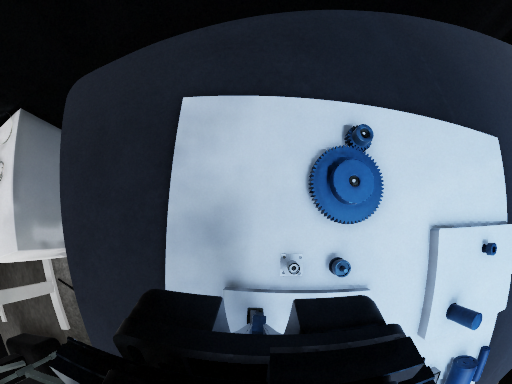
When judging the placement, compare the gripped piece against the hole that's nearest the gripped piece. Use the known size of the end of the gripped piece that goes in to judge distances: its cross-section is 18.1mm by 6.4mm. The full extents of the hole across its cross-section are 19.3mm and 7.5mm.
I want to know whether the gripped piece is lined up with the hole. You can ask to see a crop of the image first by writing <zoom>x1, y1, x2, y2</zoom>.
<zoom>220, 280, 320, 380</zoom>
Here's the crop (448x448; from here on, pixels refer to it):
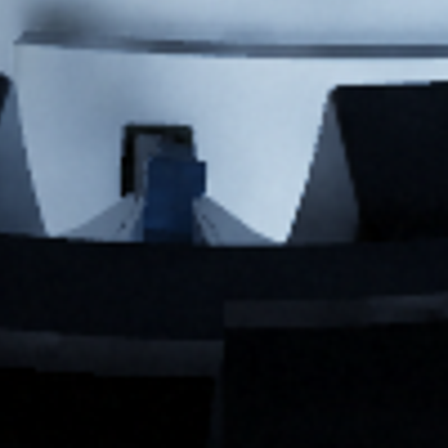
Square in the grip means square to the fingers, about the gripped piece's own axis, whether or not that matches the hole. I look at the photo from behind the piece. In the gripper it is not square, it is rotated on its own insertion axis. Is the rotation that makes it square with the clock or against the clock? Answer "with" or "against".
against
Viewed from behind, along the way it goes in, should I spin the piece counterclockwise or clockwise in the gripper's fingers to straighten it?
counterclockwise
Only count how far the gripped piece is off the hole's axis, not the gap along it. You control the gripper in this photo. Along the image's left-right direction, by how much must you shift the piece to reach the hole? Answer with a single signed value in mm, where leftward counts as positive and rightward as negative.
+2.4 mm
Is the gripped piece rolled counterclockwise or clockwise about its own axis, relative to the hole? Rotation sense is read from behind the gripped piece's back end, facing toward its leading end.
Clockwise
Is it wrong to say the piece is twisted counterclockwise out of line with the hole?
Yes
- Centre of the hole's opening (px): [155, 185]
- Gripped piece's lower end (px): [169, 189]
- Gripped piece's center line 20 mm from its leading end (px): [167, 242]
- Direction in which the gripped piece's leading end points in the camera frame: [0.02, 0.14, 0.99]
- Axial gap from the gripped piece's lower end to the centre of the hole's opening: 0.0010 m
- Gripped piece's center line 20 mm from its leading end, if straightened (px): [165, 241]
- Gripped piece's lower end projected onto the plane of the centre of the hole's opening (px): [169, 187]
